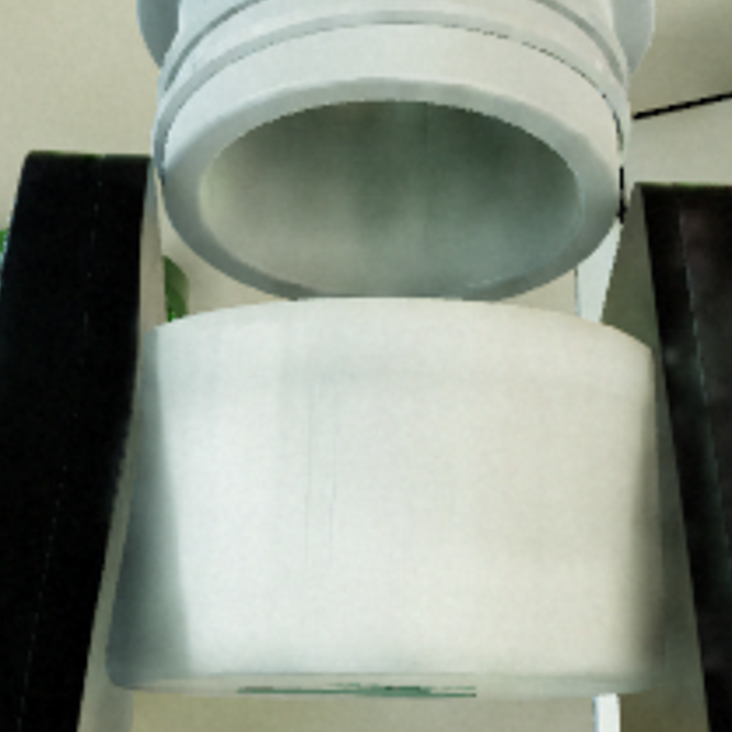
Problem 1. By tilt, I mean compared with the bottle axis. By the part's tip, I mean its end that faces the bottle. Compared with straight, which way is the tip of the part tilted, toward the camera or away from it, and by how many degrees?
Toward the camera, 14°
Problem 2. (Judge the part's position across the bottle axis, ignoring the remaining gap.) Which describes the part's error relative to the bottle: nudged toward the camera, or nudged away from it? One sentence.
It's nudged away from the camera.
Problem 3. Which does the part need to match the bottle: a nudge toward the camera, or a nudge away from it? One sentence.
It needs a nudge toward the camera.
